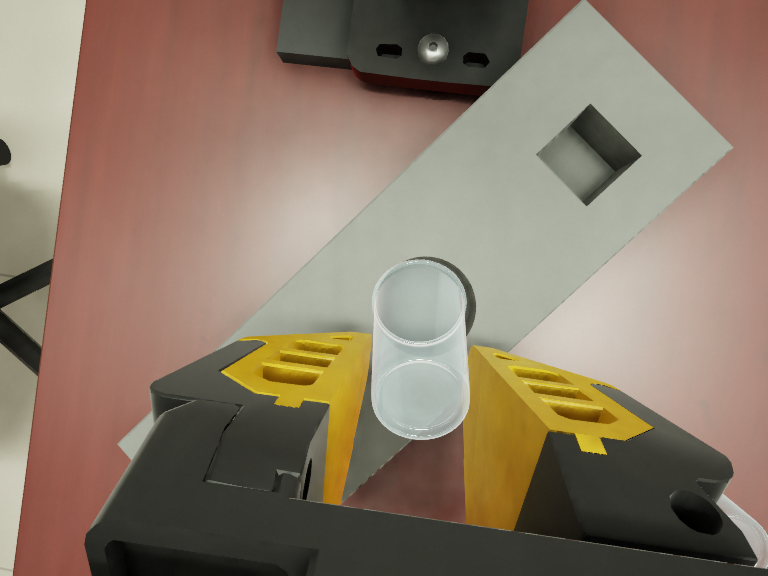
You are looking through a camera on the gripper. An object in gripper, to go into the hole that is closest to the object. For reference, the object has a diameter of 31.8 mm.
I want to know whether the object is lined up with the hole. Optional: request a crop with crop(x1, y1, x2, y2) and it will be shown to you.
crop(290, 180, 550, 440)
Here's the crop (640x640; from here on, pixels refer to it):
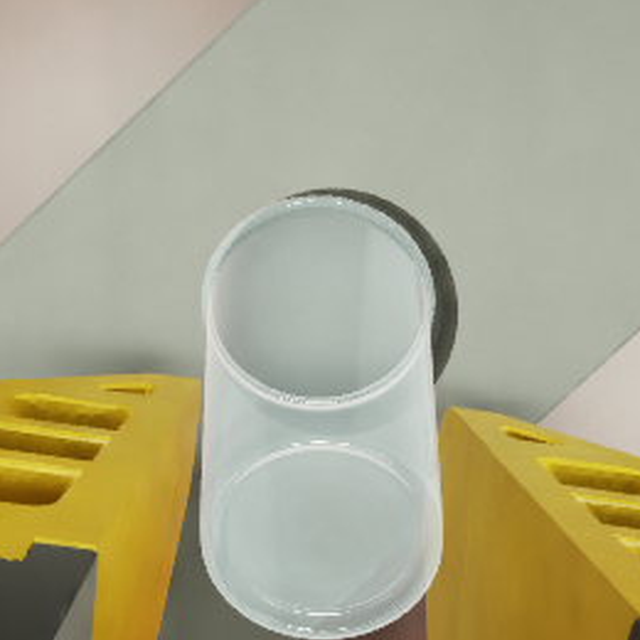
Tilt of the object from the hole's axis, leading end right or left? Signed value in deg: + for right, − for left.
-1
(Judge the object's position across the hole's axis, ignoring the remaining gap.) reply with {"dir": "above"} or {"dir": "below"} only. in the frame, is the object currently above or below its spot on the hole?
{"dir": "above"}
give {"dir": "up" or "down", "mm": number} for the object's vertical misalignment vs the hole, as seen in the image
{"dir": "up", "mm": 1.5}
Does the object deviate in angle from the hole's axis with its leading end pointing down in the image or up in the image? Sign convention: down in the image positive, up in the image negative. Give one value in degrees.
-23
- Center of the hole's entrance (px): (332, 312)
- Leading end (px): (317, 303)
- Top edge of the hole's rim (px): (332, 188)
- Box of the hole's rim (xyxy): [210, 188, 457, 435]
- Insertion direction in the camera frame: [0.08, 0.00, 1.00]
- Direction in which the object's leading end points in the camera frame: [0.06, -0.39, 0.92]
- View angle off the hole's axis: 2°
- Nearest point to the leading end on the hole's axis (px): (333, 314)
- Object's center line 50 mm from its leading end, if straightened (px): (312, 320)
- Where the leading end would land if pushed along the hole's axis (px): (317, 301)
